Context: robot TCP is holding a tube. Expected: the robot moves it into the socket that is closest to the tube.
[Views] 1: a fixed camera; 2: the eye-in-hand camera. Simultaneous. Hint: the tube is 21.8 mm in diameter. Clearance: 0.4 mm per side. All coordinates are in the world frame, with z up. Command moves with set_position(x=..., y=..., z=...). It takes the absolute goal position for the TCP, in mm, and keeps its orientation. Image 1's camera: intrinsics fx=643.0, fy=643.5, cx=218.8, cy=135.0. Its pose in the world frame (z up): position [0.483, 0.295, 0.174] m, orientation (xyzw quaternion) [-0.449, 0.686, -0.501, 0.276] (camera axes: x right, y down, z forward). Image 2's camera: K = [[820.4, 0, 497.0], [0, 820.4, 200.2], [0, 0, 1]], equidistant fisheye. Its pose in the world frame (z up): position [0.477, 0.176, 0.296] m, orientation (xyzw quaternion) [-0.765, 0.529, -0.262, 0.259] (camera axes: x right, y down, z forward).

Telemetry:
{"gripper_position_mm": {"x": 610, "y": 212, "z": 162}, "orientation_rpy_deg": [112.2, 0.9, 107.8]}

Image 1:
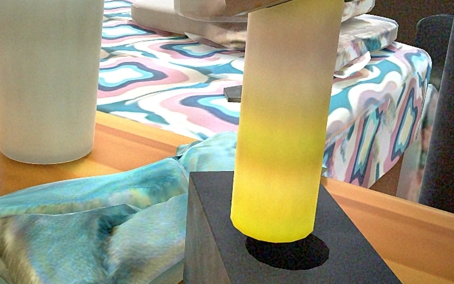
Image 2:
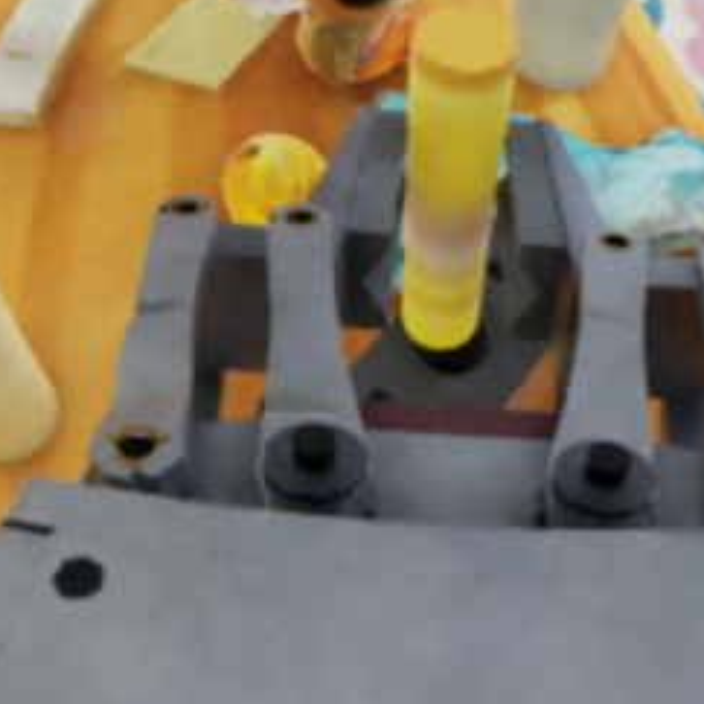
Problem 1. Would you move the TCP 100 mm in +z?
set_position(x=610, y=212, z=262)

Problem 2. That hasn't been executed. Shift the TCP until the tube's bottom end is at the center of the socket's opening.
set_position(x=608, y=207, z=154)
